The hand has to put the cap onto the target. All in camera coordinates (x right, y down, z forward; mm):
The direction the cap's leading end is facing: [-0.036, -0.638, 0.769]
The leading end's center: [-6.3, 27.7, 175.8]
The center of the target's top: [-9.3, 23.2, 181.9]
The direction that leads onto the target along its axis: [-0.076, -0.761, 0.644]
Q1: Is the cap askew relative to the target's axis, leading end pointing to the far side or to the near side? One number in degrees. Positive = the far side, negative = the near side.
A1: 10
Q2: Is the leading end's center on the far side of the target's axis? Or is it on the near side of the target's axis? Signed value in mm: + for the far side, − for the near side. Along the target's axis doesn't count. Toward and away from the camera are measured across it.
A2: -1.7
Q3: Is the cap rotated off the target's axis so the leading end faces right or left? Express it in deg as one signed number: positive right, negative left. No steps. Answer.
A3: 2
